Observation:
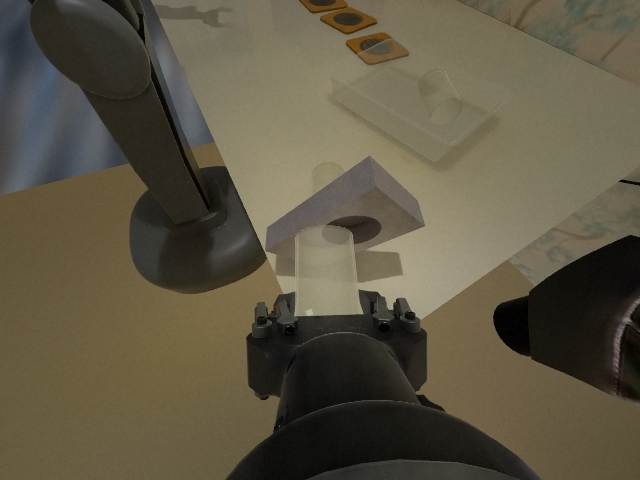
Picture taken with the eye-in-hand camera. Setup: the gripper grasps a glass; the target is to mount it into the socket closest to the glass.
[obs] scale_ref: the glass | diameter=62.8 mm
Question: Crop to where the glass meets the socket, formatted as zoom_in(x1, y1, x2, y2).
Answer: zoom_in(230, 140, 460, 370)
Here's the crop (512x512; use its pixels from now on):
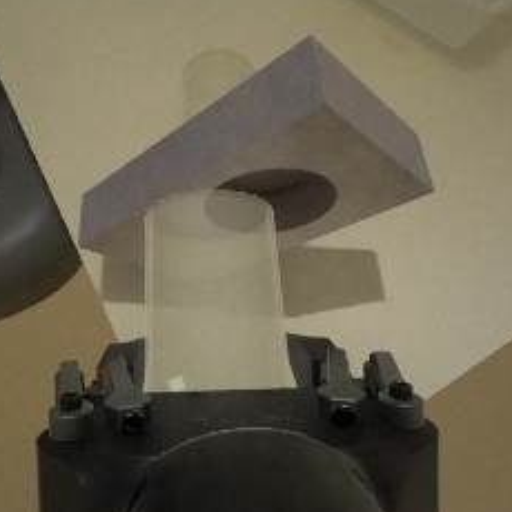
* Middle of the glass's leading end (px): x=209, y=217
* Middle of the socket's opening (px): x=269, y=204
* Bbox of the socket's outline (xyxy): [204, 168, 337, 233]
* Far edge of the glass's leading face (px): x=214, y=239
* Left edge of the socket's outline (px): x=204, y=210
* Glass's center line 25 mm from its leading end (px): x=211, y=265
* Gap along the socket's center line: 6.9 mm
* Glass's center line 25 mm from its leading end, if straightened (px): x=211, y=264
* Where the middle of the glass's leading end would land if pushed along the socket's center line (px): x=208, y=205
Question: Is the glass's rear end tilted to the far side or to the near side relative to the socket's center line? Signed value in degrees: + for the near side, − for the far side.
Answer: -4
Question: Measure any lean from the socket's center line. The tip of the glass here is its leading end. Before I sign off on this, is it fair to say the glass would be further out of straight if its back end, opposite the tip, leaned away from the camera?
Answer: Yes
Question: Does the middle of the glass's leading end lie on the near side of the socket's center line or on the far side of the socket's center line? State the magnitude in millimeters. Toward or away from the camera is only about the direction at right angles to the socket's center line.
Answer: Hard to tell from this view: probably between 13.0 mm to the near side and 3.0 mm to the near side. I'd look again from closer, or from another side.
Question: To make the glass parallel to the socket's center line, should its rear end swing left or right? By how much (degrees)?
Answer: 1° right
